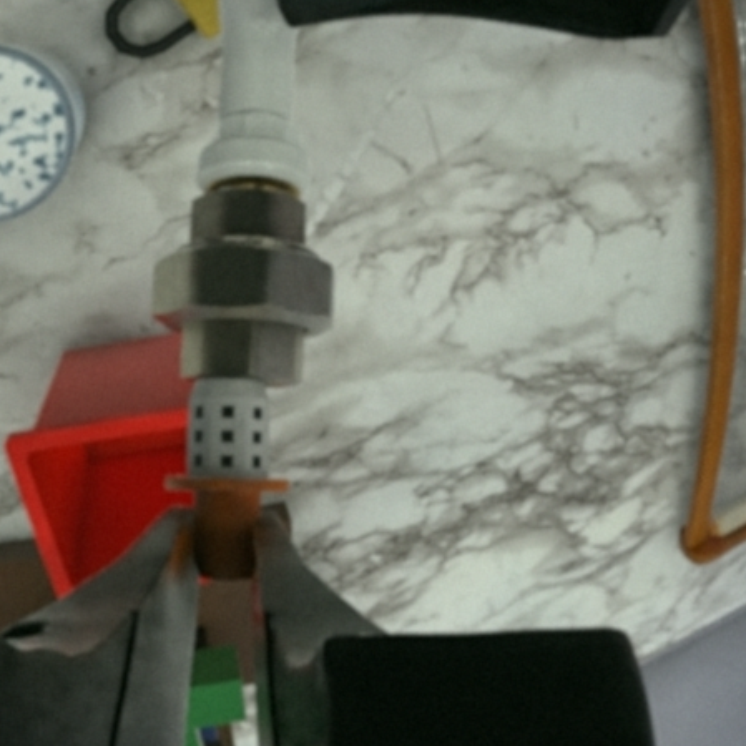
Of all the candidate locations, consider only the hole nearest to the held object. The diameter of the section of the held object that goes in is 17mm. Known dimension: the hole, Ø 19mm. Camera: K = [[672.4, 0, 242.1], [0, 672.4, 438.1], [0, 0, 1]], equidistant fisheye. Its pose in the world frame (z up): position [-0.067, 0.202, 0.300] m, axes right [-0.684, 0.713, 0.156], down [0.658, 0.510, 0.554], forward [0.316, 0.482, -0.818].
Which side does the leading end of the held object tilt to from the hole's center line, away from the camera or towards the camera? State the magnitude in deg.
away, 3°
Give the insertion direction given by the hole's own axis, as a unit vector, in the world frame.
[-0.69, -0.49, -0.54]
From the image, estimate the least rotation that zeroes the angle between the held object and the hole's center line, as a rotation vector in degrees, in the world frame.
[-2, 3, 0]
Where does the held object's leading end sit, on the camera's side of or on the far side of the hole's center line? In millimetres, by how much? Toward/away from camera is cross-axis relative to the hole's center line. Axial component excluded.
Can't tell exactly from this view: probably between 21.0 mm to the camera's side and 1.0 mm to the far side. I'd look again from closer, or from another side.
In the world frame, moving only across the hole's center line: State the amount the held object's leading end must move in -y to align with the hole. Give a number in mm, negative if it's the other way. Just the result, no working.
-5.1
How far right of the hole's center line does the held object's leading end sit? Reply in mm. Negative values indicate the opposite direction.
-2.6
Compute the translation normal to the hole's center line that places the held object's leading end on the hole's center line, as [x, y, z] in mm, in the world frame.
[0.4, 5.1, -5.1]
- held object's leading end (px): [230, 382]
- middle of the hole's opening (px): [242, 383]
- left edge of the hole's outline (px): [199, 381]
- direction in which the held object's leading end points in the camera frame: [0.02, -1.00, 0.05]
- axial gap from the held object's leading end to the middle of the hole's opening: 0.4 mm
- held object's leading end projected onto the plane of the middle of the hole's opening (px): [230, 380]
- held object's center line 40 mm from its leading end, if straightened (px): [223, 566]
